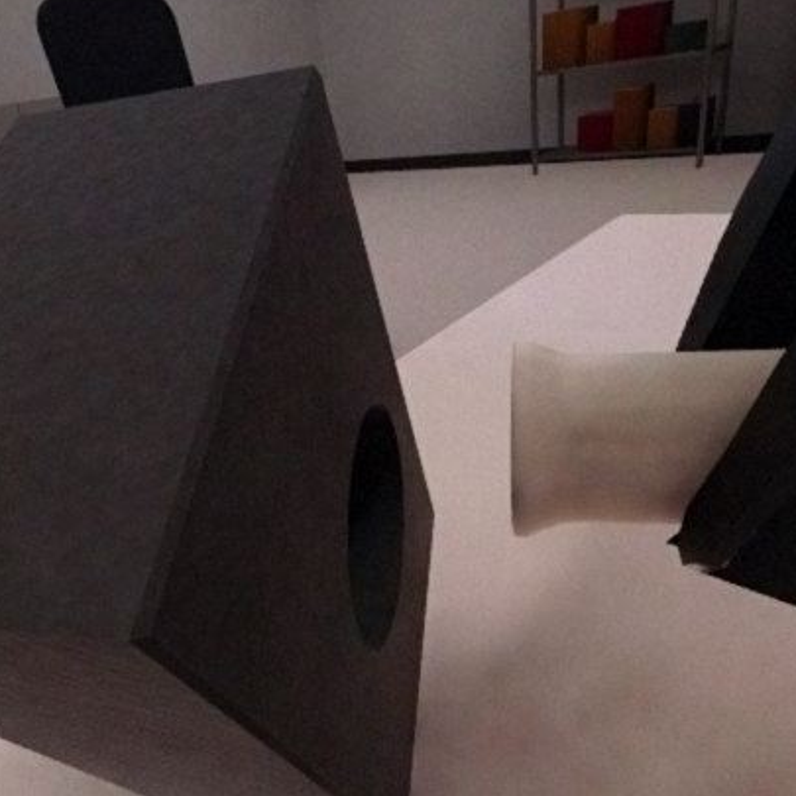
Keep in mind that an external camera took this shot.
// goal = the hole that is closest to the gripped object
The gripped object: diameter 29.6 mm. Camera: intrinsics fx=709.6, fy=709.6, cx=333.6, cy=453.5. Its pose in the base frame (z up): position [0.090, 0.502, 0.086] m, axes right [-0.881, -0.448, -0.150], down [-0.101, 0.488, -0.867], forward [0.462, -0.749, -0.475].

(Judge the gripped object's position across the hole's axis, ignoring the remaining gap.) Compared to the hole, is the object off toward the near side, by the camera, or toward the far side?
Toward the far side, 16.4 mm.
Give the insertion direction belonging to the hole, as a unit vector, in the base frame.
[0.98, 0.22, 0.00]
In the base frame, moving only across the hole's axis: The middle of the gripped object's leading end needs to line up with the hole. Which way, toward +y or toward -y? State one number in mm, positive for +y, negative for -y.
+20.0
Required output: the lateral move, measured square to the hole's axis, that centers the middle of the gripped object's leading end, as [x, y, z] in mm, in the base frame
[-4.5, 20.0, -1.9]
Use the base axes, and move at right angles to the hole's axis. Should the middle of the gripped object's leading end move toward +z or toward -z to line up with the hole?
-z
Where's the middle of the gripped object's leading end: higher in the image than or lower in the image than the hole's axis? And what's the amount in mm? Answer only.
12.5 mm higher
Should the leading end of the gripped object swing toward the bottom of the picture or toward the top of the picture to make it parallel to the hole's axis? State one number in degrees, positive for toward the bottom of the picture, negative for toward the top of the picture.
+1
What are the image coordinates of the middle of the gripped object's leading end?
(513, 438)
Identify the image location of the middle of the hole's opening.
(380, 525)
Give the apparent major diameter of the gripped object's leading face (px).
196
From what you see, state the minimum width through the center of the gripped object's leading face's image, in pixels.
6
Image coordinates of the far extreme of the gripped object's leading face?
(515, 443)
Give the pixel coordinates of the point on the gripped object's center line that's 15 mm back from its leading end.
(619, 438)
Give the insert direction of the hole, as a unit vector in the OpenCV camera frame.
[-0.96, 0.01, 0.29]
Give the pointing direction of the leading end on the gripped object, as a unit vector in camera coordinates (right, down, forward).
[-0.96, -0.01, 0.27]
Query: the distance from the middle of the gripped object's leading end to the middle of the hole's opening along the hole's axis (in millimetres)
16.8
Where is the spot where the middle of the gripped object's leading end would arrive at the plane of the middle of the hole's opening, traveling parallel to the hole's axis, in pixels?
(403, 440)
